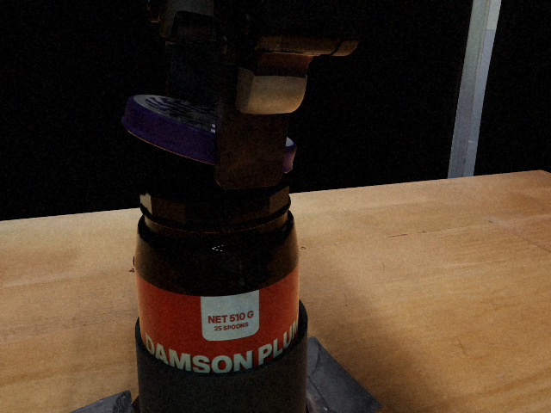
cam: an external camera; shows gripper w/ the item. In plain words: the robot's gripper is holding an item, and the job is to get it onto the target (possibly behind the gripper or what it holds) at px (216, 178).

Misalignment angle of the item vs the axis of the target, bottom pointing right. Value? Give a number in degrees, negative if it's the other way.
-16

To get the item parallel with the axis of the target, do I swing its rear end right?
no

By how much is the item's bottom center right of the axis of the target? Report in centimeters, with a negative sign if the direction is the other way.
-0.2

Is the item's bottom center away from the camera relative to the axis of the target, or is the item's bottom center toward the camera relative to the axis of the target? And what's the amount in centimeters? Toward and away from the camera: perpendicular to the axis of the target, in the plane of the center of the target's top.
toward, 0.2 cm

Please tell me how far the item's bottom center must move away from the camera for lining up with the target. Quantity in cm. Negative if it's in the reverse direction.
0.2

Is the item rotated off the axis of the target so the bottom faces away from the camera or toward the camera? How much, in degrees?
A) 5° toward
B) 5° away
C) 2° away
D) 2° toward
D

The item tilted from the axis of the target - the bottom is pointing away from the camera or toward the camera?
toward

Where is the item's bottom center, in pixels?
(210, 143)

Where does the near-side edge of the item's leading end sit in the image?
(211, 164)

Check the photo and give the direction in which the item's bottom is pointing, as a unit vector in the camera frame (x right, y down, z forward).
[-0.29, 0.91, 0.28]

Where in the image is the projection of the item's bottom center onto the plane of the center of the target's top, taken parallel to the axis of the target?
(211, 179)
